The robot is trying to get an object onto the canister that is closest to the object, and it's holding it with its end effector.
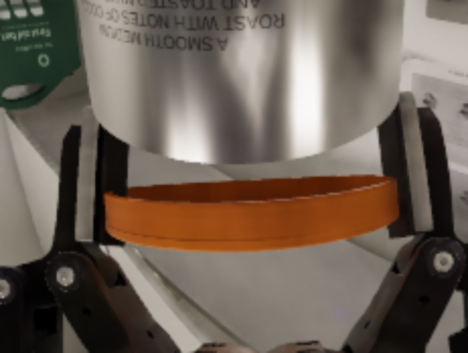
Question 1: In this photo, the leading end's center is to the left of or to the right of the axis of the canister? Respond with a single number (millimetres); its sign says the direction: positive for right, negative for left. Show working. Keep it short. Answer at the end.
Leading end at [250, 187], canister at [244, 82]
Gap along the axis ≈ 31.1 mm
Pushed straight on, it lands at [245, 80]
Its miss has a component of 0.6 px right
Scale that way ≈ 4.21 px/mm
Offset = 0.6 / 4.21 = 0.1 mm
Answer: 0.1
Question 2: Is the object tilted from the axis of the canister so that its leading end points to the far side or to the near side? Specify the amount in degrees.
Far side, 31°
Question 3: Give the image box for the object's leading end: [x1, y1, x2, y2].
[104, 174, 396, 203]
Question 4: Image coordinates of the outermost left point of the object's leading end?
[109, 189]
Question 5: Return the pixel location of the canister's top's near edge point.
[248, 164]
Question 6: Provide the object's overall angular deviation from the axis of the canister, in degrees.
31°
